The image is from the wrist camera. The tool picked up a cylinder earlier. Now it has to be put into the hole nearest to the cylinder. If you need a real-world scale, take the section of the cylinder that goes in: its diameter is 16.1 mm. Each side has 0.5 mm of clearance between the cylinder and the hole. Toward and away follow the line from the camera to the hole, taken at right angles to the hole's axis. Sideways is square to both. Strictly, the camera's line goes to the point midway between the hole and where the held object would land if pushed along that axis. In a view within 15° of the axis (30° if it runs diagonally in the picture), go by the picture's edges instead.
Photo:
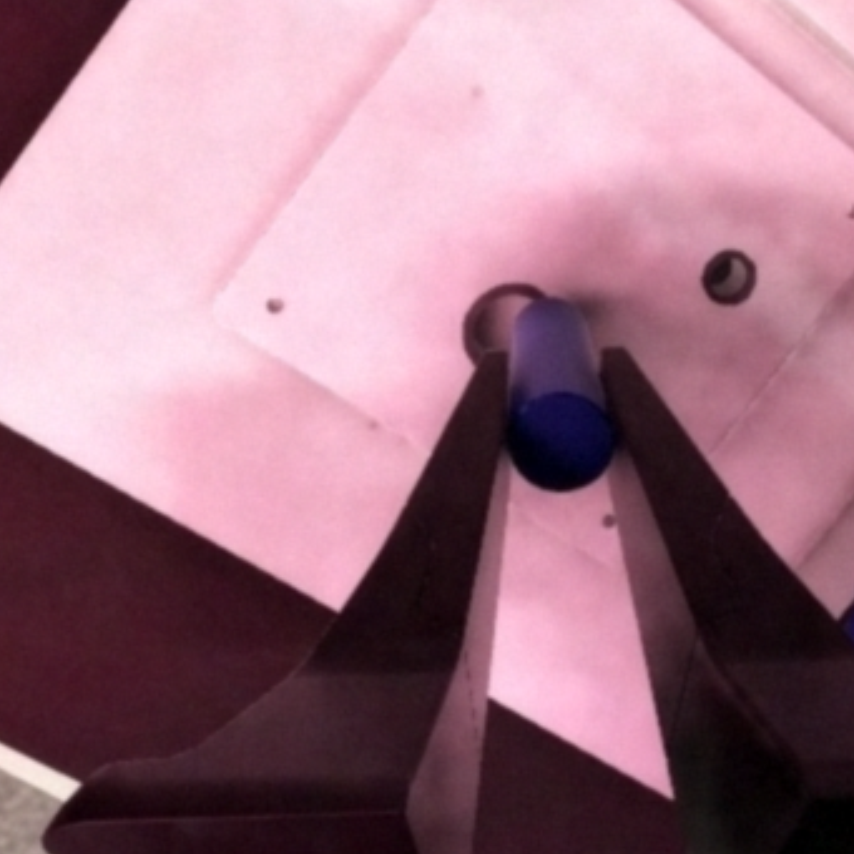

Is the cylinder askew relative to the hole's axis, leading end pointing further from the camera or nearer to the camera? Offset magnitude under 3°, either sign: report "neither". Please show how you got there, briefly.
Leading end at (550, 332)
30 mm back along its center line: (555, 389)
If it were straight, that would be at (577, 392)
The difference has a component of 10.6 px nearer to the camera
At about 5.31 px/mm, that's 10.6 / 5.31 = 2.0 mm
Its rear end leans asin(2.0 / 30) = 4° that way, so its leading end points further from the camera
Answer: further
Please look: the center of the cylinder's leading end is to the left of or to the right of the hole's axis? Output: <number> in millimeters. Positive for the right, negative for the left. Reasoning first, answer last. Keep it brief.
Leading end at (550, 332), hole at (512, 332)
Gap along the axis ≈ 3.1 mm
Pushed straight in, it lands at (547, 327)
Its miss has a component of 34.7 px to the right
Scale that way ≈ 4.61 px/mm
Offset = 34.7 / 4.61 = 7.5 mm
Answer: +7.5
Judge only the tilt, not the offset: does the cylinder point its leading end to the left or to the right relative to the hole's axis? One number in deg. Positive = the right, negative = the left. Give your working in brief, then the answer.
Leading end at (550, 332)
30 mm back along its center line: (555, 389)
If it were straight, that would be at (577, 392)
The difference has a component of 19.3 px to the left
At about 5.74 px/mm, that's 19.3 / 5.74 = 3.4 mm
Its rear end leans asin(3.4 / 30) = 7° that way, so its leading end points to the right
Answer: +7
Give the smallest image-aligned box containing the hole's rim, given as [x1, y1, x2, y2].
[473, 295, 551, 370]
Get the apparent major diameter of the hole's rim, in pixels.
79 px
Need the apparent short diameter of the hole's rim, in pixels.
74 px
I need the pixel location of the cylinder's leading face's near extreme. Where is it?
(537, 298)
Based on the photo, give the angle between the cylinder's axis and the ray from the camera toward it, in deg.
19°
